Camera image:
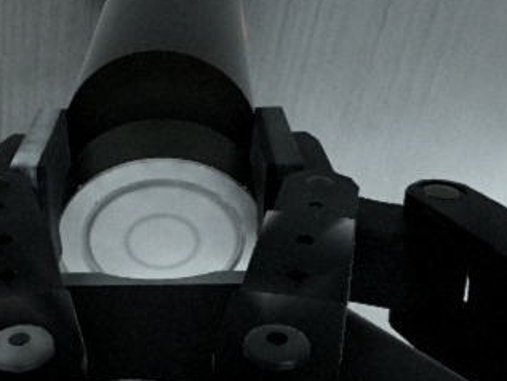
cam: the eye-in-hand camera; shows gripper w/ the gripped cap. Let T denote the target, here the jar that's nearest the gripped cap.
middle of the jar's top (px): x=160, y=143
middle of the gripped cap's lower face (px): x=162, y=199
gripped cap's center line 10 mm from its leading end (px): x=162, y=232
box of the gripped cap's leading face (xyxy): [63, 118, 259, 268]
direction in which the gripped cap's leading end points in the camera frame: [-0.04, -0.64, 0.77]
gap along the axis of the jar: 5.4 mm
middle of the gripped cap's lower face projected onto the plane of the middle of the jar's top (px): x=163, y=186
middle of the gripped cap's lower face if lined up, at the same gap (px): x=159, y=156
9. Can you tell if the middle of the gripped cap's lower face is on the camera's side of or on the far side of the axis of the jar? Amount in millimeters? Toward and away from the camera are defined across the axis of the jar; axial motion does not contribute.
10.2 mm to the far side
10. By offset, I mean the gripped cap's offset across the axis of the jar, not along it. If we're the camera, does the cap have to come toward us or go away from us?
toward us
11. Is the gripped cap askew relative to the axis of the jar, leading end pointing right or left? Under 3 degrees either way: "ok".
left
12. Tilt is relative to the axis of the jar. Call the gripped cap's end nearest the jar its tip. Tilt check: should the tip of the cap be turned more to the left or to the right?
right
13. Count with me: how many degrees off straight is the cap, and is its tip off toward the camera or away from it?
9 degrees, toward the camera.
